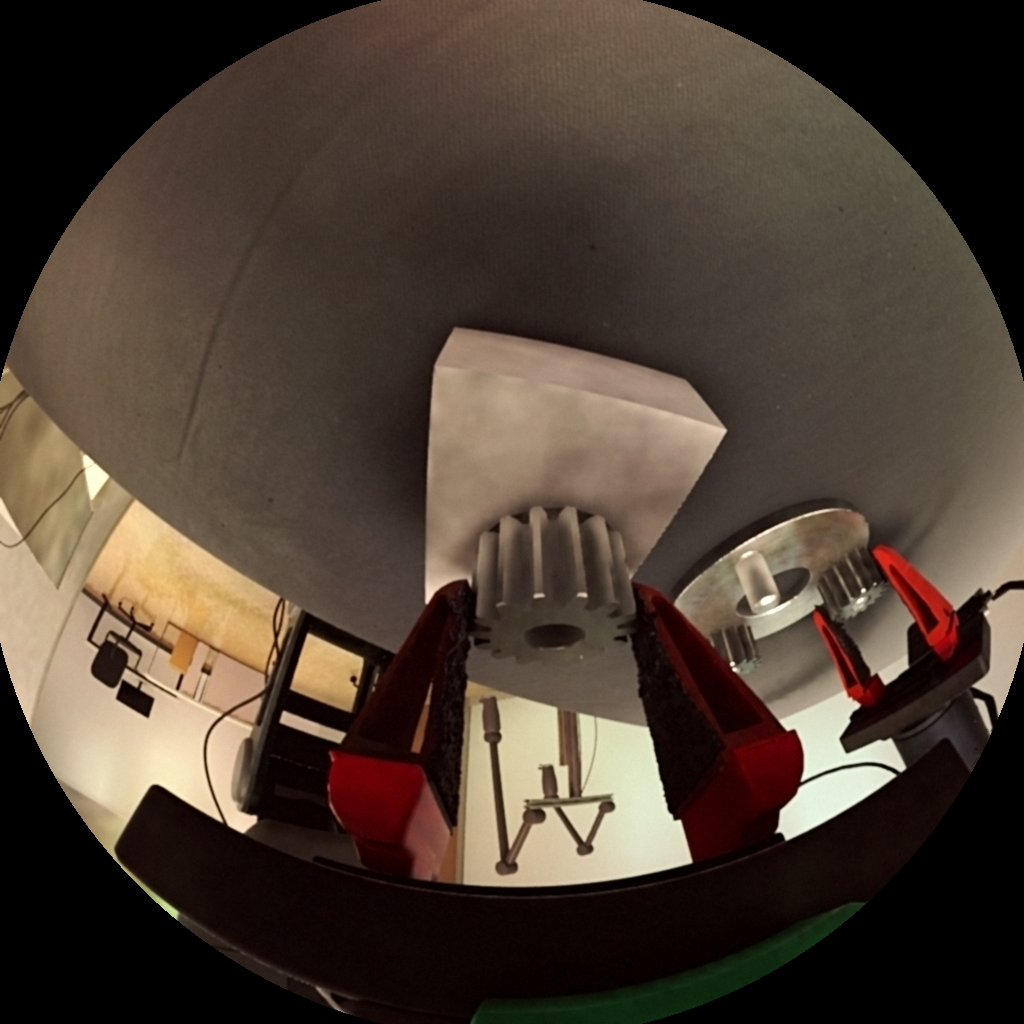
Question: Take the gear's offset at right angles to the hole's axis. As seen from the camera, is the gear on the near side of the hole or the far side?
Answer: near
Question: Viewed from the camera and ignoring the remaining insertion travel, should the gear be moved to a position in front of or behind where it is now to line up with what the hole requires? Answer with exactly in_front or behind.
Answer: behind
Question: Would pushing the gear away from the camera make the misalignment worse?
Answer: No
